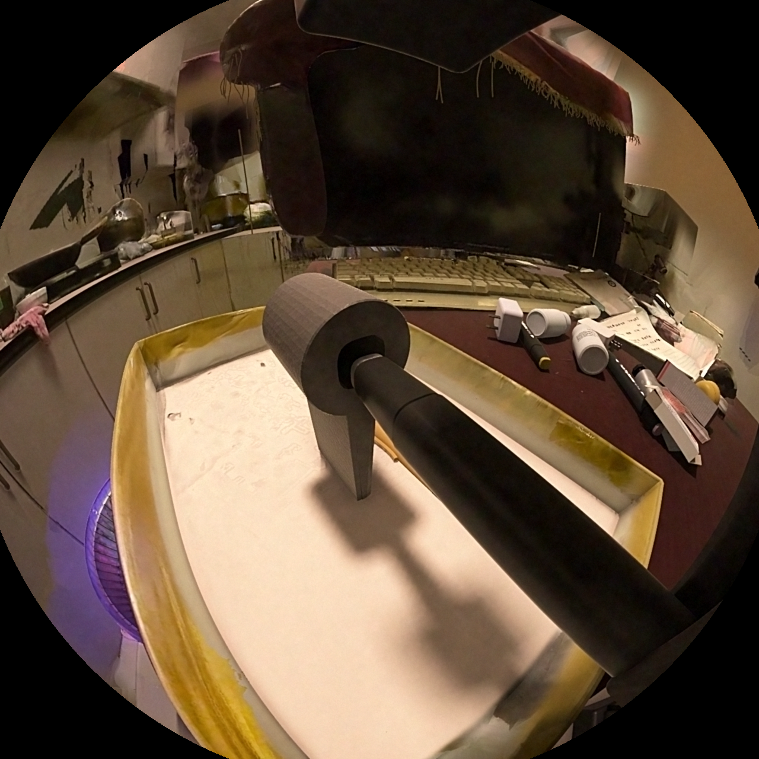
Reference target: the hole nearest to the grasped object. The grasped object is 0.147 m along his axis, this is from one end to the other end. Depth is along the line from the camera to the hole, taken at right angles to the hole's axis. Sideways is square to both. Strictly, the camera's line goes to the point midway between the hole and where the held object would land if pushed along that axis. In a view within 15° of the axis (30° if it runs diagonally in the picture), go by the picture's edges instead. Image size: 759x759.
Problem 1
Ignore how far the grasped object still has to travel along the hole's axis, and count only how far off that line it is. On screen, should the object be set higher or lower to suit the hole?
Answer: higher

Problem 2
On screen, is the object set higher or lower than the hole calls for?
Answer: lower
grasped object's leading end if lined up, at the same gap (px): (366,366)

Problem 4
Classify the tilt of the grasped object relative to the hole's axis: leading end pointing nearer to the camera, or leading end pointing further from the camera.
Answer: further

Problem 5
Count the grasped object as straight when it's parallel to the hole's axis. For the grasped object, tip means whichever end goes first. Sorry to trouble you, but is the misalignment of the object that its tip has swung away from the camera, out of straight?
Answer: Yes
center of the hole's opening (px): (362,362)
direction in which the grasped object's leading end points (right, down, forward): [-0.51, -0.49, 0.71]
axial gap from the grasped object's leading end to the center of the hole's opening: 2 mm
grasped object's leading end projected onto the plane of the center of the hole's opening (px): (362,367)

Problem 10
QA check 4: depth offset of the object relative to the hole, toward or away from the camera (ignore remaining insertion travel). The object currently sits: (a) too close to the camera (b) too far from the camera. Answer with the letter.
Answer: b

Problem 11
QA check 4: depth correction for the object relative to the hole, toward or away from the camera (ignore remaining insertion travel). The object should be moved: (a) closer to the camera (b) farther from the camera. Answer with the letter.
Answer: a
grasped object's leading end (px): (366,370)

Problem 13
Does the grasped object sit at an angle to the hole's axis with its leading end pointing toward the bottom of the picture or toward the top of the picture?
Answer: up

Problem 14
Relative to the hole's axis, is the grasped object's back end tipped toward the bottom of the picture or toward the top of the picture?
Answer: down
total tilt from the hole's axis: 5.7°
